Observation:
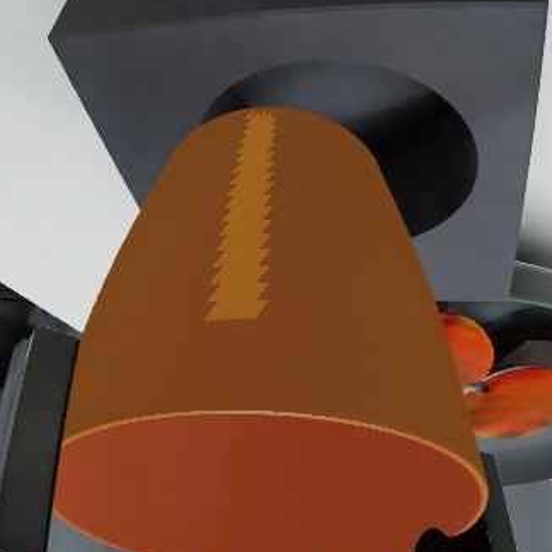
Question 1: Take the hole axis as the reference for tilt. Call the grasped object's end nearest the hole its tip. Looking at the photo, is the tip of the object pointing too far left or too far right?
It's pointing too far left.
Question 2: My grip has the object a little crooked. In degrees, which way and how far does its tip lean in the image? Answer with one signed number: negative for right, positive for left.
4.6°
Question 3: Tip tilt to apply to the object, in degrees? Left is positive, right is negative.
-4.6°
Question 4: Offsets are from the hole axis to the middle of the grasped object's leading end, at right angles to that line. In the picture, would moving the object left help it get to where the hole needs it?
No
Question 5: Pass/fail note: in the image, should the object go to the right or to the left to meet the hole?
To the right
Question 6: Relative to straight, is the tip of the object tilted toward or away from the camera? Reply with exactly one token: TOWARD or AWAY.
AWAY
